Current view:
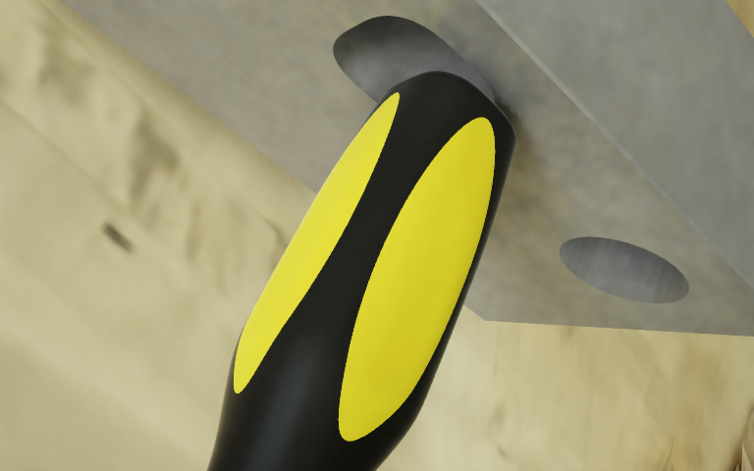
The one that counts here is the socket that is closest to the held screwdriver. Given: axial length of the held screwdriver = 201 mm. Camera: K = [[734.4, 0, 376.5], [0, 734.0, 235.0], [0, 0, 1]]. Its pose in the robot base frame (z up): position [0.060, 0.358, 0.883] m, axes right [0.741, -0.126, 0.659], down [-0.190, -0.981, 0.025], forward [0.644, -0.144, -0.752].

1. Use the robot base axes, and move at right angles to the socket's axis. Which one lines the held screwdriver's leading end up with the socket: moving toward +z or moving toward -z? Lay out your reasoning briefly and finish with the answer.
Move to the right ≈ -9.1 mm, along [0.59, -0.56, 0.58]
Move away from the viewer ≈ 0.5 mm, along [0.42, -0.40, -0.81]
z: -9.1 × 0.58 + 0.5 × -0.81 = -5.7 mm
Answer: -z
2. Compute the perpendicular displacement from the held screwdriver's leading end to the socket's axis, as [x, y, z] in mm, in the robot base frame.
[-5.1, 4.9, -5.8]
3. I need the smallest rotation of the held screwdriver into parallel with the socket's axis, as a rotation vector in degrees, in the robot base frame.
[3, -3, 2]
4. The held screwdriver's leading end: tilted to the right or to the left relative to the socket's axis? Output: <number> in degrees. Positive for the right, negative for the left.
-1
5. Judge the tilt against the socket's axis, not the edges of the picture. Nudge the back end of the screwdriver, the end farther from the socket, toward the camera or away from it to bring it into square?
Away from it
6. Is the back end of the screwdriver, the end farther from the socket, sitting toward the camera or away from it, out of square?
Toward the camera
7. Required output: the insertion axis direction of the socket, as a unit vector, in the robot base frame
[0.69, 0.72, 0.00]
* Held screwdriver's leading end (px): [454, 108]
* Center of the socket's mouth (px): [411, 79]
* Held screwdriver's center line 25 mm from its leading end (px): [399, 222]
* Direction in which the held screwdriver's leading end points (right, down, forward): [0.40, -0.82, 0.41]
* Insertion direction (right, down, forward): [0.42, -0.84, 0.34]
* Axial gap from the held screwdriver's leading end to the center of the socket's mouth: 1.7 mm
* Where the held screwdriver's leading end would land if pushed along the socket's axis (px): [457, 101]
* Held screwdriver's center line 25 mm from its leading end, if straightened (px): [396, 225]
